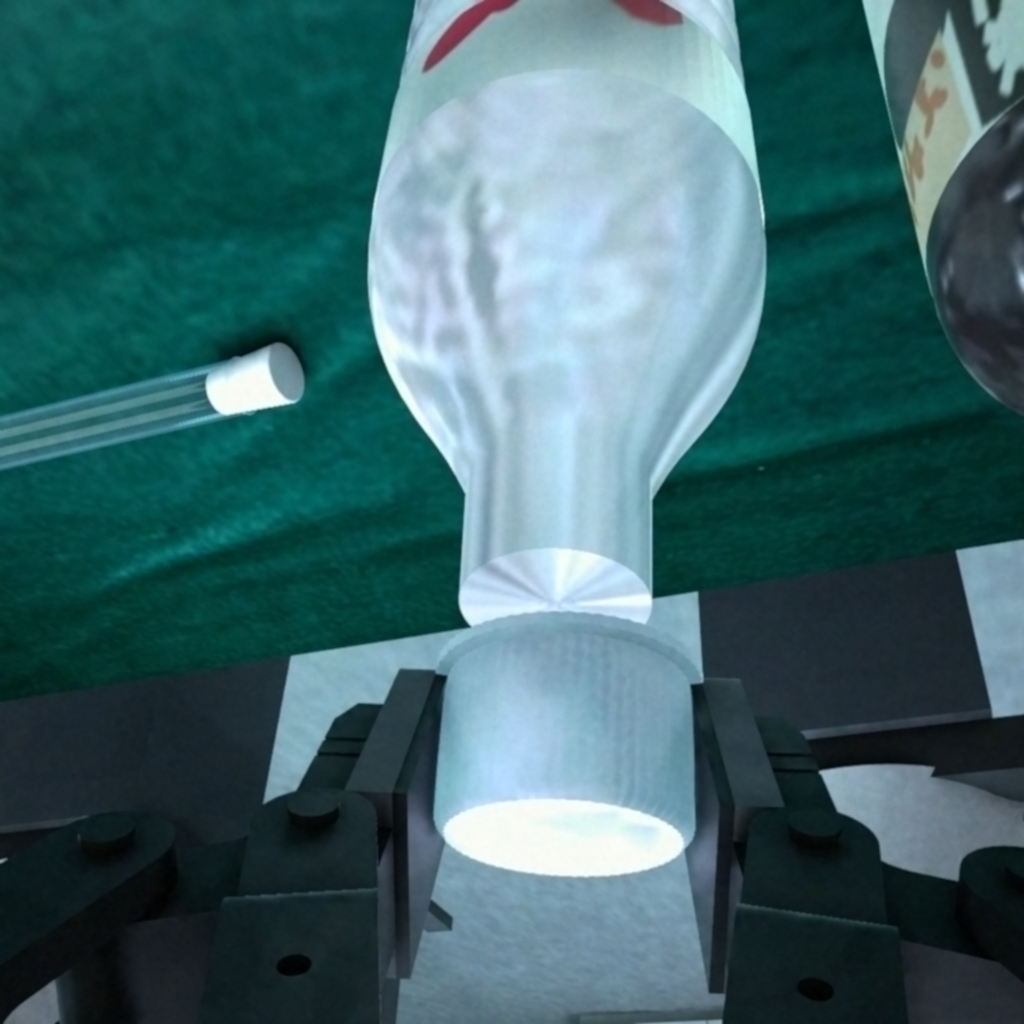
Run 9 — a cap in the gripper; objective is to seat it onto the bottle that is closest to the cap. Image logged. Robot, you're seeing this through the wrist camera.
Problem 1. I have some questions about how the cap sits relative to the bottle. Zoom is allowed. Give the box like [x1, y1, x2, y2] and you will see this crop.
[300, 400, 770, 870]
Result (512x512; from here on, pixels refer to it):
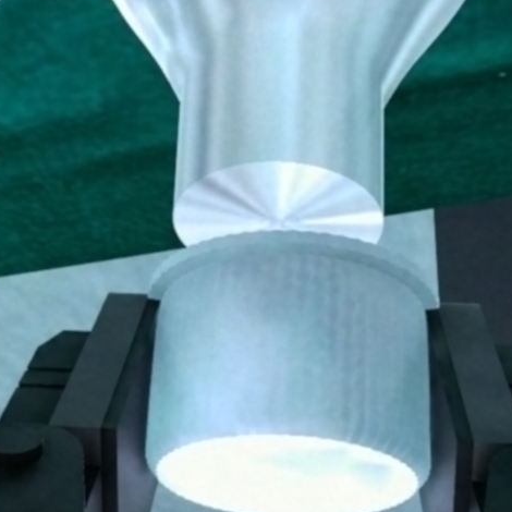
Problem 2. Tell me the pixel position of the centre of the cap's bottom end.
(292, 299)
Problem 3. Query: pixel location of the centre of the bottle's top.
(277, 225)
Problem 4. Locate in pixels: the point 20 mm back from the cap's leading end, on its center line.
(286, 462)
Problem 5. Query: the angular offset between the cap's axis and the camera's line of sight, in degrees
64°
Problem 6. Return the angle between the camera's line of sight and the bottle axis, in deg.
57°
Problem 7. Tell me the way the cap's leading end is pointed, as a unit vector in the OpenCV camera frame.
[0.06, -0.83, 0.55]
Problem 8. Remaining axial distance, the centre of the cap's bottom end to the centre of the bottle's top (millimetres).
9.7 mm
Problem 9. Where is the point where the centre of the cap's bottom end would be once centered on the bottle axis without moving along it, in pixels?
(275, 293)
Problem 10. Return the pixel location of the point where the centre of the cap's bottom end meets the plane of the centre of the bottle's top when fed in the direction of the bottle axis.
(294, 230)
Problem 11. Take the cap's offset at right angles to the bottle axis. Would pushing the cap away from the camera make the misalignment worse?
Yes
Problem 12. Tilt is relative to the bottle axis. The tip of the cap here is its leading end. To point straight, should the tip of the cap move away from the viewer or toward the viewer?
away
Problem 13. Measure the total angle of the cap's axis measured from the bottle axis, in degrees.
4°
